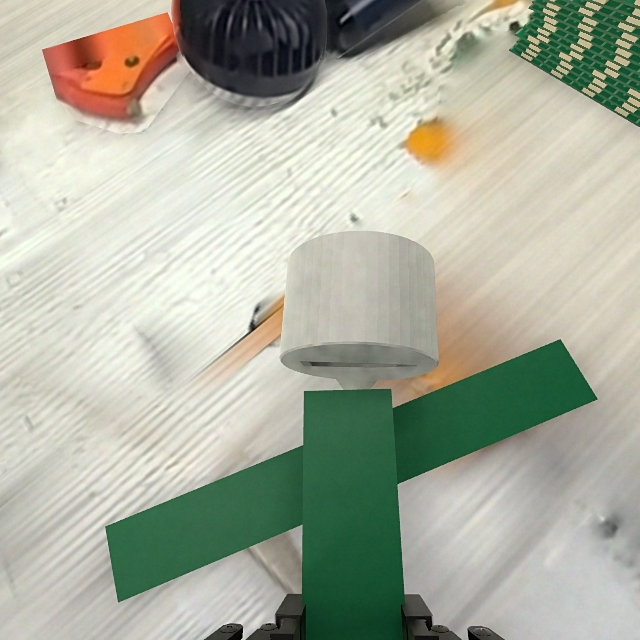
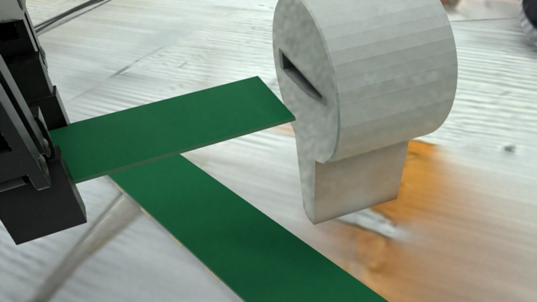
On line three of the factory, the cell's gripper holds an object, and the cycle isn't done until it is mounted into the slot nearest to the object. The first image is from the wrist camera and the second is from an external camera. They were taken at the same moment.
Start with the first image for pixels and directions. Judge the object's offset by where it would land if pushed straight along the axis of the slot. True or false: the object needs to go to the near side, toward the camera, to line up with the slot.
True
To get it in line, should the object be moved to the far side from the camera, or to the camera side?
To the camera side, 6.2 mm.
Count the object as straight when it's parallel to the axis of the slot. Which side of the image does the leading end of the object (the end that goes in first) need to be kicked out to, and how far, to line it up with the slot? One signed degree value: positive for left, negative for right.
-3°
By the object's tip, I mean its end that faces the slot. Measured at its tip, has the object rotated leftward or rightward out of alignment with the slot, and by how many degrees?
Leftward, 3°
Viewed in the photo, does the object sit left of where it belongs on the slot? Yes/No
Yes
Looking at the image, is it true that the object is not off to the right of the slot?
Yes
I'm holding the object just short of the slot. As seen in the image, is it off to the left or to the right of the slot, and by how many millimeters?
To the left, 3.3 mm
